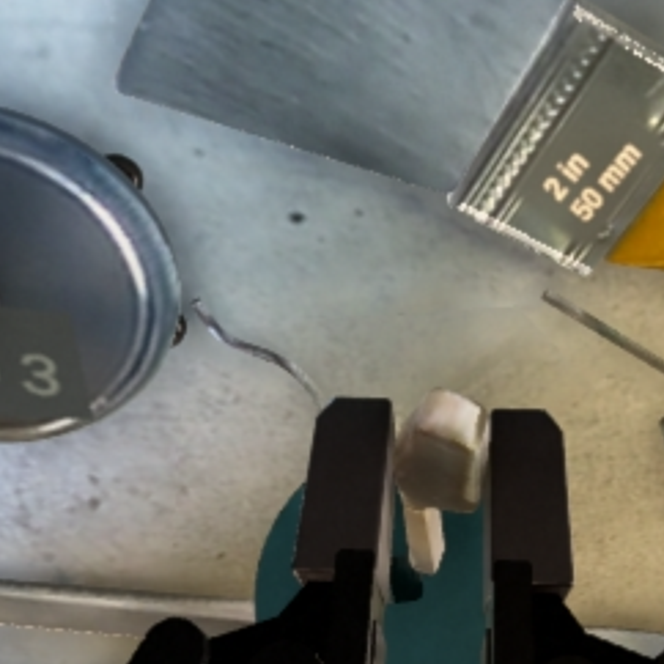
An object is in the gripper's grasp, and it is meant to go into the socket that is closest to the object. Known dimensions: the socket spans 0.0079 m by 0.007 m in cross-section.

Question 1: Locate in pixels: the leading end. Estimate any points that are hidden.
(427, 557)
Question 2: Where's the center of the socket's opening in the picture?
(401, 578)
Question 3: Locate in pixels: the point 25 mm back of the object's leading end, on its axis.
(422, 514)
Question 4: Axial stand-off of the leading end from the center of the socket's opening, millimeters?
Can't tell exactly when looking along the axis: roughly 0 to 9 mm. A look from the side would settle it.
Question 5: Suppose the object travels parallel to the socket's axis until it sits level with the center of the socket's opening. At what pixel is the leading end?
(428, 563)
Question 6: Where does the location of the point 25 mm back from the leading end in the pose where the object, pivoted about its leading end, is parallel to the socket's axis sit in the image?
(422, 512)
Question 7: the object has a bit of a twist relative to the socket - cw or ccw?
cw
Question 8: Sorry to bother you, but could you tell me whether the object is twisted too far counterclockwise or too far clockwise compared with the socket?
Clockwise
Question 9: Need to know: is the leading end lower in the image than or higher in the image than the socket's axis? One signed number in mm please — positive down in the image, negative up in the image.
-3
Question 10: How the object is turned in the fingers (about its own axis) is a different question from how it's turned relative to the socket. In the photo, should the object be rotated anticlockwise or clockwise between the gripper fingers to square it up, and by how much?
It should be rotated 16° anticlockwise between the fingers.
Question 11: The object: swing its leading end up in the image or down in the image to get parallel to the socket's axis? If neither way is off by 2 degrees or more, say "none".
none
